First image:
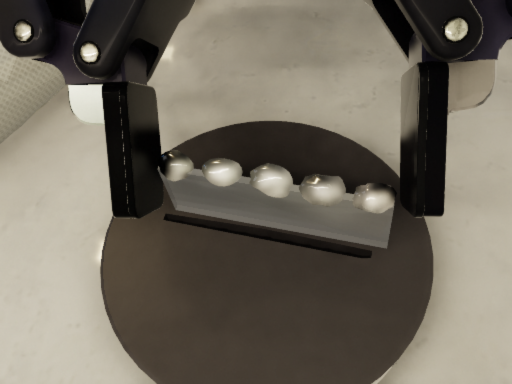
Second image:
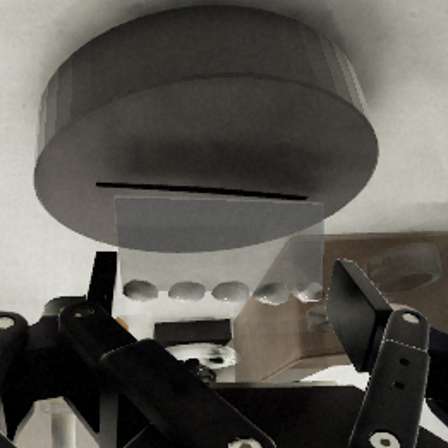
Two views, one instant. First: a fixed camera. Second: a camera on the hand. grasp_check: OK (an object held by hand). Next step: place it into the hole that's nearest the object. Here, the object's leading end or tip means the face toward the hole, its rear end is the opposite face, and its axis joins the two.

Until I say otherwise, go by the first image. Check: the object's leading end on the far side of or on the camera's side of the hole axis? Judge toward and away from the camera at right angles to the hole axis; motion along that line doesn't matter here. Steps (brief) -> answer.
The first image: leading end at [277, 225], hole at [263, 233]
The second image: leading end at [226, 198], hole at [209, 190]
Let g be the gap along the axis, d the offset away from the first image's camera, and s the offset to the right in the first image
s ≈ 5.3 mm
In the first image it looks 2.3 mm out along the axis: 0.51 g + 0.86 d - 0.03 s = 2.3
In the second image it looks 3.3 mm out along the axis: 0.88 g - 0.47 d + 0.04 s = 3.3
Solving: g = 3.8 mm, d = 0.6 mm
Final answer: Far side

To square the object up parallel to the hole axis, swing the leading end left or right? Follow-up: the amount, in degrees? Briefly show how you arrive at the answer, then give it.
Leading end at [277, 225]
30 mm back along its center line: [274, 184]
If it were straight, that would be at [275, 172]
The difference has a component of 2.1 px left
At about 3.42 px/mm, that's 2.1 / 3.42 = 0.6 mm
Its rear end leans asin(0.6 / 30) = 1° that way, so its leading end points right
Final answer: 1° left

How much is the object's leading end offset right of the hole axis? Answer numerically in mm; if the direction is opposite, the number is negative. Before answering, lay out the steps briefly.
Leading end at [277, 225], hole at [263, 233]
Gap along the axis ≈ 3.8 mm
Pushed straight in, it lands at [277, 231]
Its miss has a component of 14.8 px right
Scale that way ≈ 2.76 px/mm
Offset = 14.8 / 2.76 = 5.4 mm
Final answer: 5.4

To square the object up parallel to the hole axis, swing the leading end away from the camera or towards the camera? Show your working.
Leading end at [277, 225]
30 mm back along its center line: [274, 184]
If it were straight, that would be at [275, 172]
The difference has a component of 11.4 px towards the camera
At about 2.69 px/mm, that's 11.4 / 2.69 = 4.2 mm
Its rear end leans asin(4.2 / 30) = 8° that way, so its leading end points away from the camera
Final answer: Towards

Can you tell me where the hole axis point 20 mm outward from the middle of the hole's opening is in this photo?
[260, 202]

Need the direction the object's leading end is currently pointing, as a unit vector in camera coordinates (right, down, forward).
[0.08, 0.47, 0.88]

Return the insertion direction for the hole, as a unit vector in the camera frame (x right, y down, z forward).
[0.06, 0.59, 0.80]

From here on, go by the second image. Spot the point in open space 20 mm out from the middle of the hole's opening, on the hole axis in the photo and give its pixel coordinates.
[215, 245]

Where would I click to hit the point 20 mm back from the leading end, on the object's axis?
[230, 257]

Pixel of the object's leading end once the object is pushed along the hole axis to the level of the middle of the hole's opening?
[224, 188]
